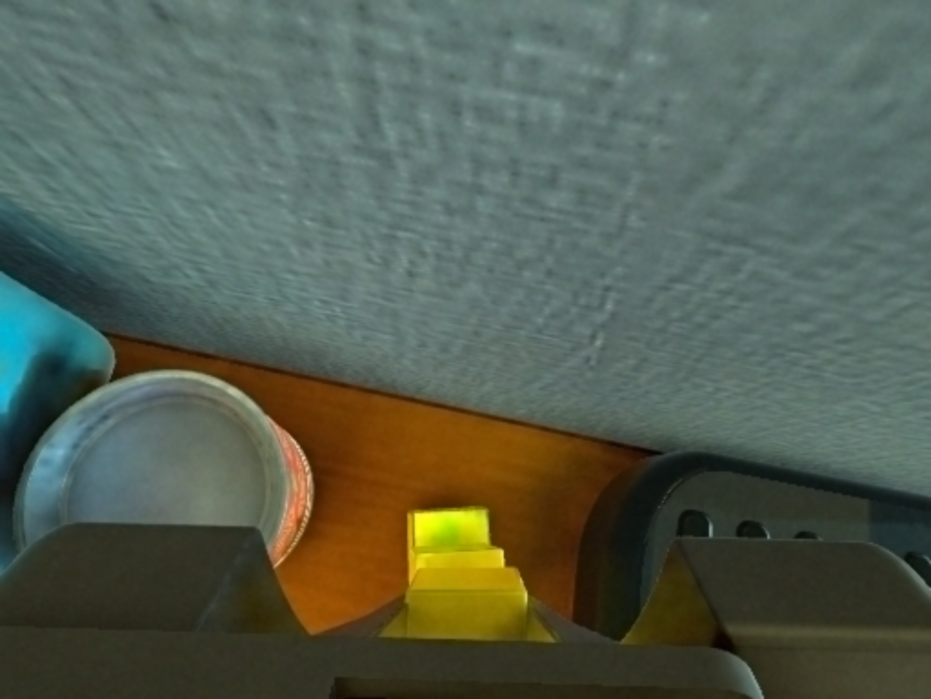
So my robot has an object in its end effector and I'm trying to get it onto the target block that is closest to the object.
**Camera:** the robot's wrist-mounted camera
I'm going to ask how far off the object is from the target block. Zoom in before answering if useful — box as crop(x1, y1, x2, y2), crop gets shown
crop(330, 429, 600, 699)
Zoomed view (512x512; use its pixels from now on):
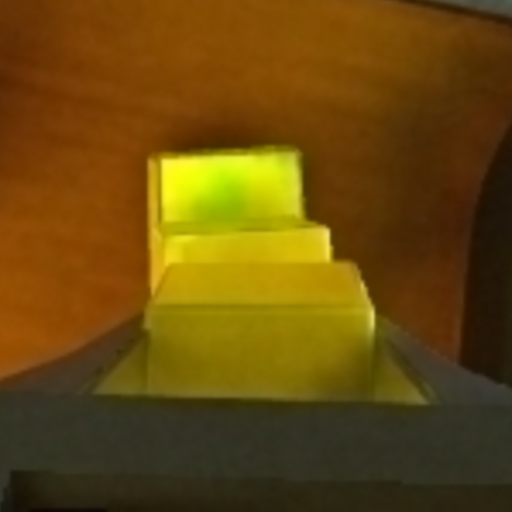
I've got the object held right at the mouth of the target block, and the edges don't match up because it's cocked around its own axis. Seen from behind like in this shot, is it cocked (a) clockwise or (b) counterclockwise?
a
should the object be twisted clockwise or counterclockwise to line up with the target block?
counterclockwise
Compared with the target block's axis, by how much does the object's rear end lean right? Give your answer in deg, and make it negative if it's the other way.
-10.0
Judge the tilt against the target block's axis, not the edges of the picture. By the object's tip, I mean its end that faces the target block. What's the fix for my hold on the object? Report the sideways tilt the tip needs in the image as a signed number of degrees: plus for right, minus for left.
-10.0°
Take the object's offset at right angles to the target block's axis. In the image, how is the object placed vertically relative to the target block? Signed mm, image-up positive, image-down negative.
-2.3 mm
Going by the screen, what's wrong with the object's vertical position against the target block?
It's low
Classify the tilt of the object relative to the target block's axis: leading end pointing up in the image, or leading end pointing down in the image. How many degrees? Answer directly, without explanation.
up, 4.9°
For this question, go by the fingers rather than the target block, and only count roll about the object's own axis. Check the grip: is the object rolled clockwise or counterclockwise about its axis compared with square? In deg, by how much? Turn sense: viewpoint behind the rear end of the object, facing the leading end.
counterclockwise, 1.3°
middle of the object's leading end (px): (262, 360)
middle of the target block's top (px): (251, 328)
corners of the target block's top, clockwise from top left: (161, 234), (330, 223), (343, 424), (166, 442)
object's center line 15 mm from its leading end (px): (261, 392)
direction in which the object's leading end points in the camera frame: [0.01, 0.19, 0.98]
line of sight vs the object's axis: 15.1°
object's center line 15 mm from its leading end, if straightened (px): (280, 381)
